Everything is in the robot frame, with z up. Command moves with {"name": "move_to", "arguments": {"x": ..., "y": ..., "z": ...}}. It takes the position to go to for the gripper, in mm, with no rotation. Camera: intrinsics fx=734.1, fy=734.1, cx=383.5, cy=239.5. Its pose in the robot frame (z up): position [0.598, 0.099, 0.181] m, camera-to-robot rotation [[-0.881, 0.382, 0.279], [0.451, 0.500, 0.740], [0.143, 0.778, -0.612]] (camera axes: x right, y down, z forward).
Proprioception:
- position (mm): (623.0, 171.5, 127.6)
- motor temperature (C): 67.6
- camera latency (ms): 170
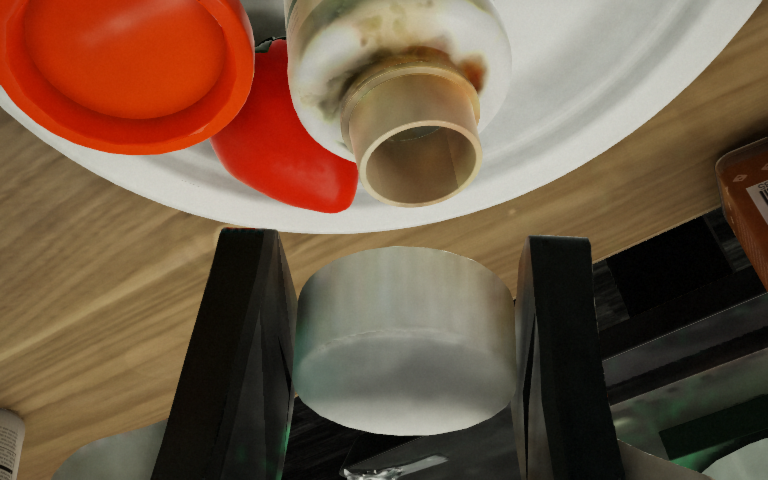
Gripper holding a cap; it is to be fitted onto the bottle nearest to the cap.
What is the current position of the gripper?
(623.0, 171.5, 127.6)
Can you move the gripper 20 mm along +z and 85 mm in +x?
{"name": "move_to", "arguments": {"x": 708.0, "y": 171.5, "z": 147.6}}
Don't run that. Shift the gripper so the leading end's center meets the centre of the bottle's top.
{"name": "move_to", "arguments": {"x": 620.7, "y": 186.4, "z": 91.9}}
